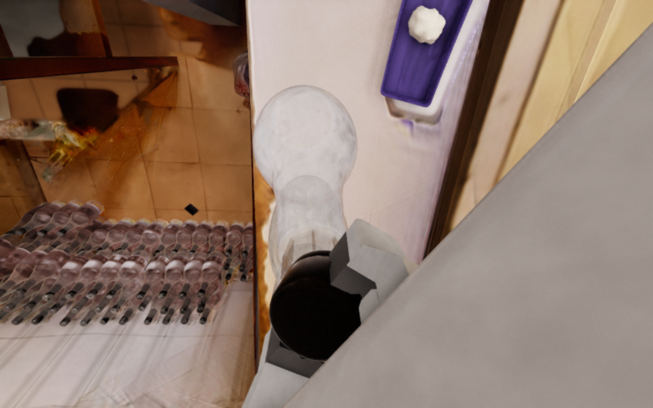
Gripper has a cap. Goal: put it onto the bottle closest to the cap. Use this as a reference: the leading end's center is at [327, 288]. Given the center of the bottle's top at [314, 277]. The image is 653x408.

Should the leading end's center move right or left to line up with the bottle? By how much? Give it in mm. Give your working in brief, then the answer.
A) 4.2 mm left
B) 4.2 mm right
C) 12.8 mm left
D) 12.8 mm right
Leading end at [327, 288], bottle at [314, 277]
Gap along the axis ≈ 6.5 mm
Pushed straight on, it lands at [326, 276]
Its miss has a component of 11.3 px right
Scale that way ≈ 2.72 px/mm
Offset = 11.3 / 2.72 = 4.2 mm
Final answer: A
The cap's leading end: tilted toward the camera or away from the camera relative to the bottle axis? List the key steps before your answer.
Leading end at [327, 288]
10 mm back along its center line: [321, 306]
If it were straight, that would be at [330, 311]
The difference has a component of 4.1 px toward the camera
At about 2.28 px/mm, that's 4.1 / 2.28 = 1.8 mm
Its back end leans asin(1.8 / 10) = 10° that way, so its leading end points away from the camera
Final answer: away
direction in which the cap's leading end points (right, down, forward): [0.21, -0.29, 0.93]
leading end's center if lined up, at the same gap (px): [315, 290]
